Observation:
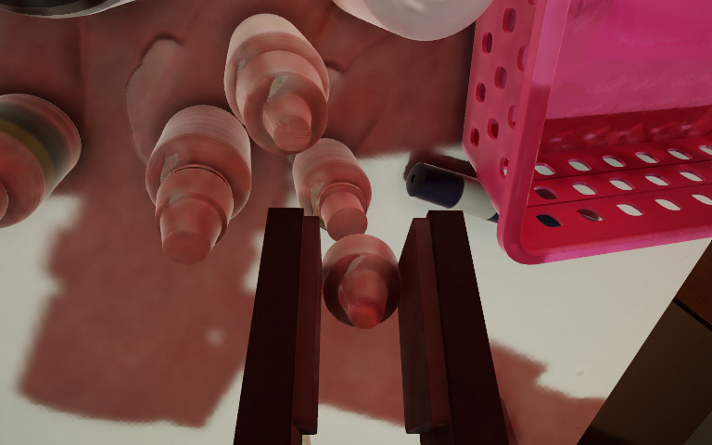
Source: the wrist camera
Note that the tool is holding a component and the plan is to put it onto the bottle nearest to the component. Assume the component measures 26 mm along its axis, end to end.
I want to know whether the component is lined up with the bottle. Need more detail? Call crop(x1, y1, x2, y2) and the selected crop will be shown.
crop(180, 165, 460, 445)
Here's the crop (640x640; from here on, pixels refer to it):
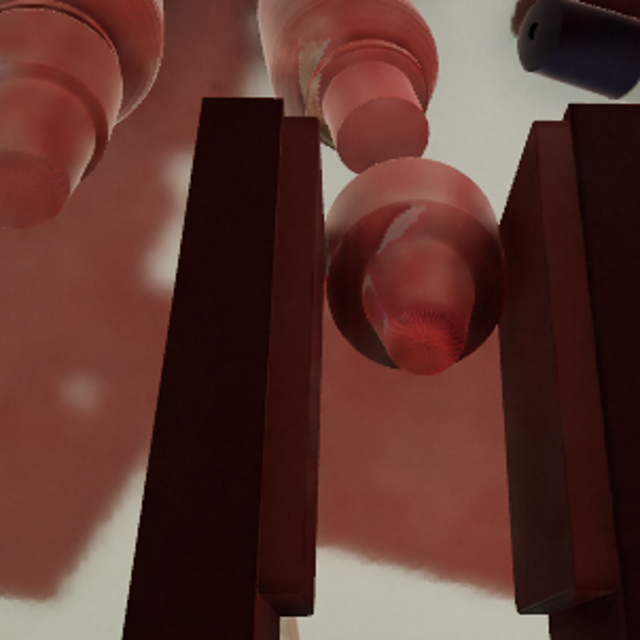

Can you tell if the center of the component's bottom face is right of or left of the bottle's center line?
left

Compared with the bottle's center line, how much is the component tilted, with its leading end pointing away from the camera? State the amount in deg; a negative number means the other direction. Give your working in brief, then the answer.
If it were straight, the component would be seen about 39° from end-on
It's seen about 19° from end-on
Its rear end leans 39 - 19 = 20° towards the camera, so its leading end points away from the camera
Answer: 20

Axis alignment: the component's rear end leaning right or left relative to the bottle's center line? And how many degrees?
left, 4 deg

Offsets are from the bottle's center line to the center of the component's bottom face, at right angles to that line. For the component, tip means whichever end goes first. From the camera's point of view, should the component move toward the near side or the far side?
Toward the far side.

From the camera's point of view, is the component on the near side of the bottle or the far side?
The near side.
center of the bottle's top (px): [383, 139]
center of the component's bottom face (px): [410, 241]
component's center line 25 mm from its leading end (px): [425, 339]
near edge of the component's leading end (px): [381, 160]
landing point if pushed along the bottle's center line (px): [361, 114]
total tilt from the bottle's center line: 20 deg
